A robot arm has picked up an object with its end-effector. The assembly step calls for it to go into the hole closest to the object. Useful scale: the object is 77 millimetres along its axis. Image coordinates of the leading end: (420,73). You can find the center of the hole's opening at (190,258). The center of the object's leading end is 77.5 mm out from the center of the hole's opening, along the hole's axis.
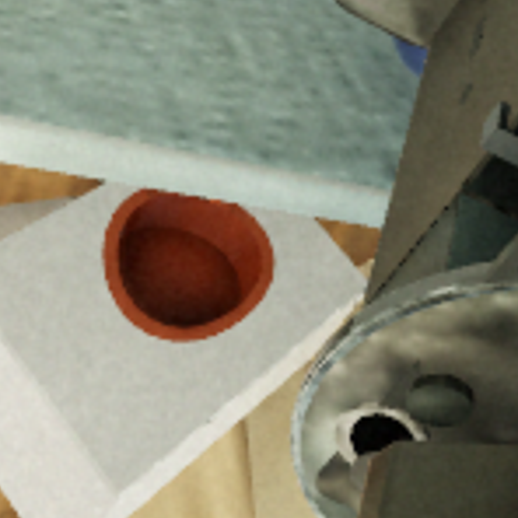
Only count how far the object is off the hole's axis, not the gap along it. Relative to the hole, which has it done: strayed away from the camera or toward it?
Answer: toward

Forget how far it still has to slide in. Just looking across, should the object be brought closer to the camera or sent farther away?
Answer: farther away

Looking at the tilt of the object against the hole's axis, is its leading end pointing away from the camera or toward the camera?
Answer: toward

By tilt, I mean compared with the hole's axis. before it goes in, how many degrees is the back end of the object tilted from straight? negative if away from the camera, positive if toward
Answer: -16°
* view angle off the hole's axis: 35°
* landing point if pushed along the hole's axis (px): (238,318)
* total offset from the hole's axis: 1.5 cm
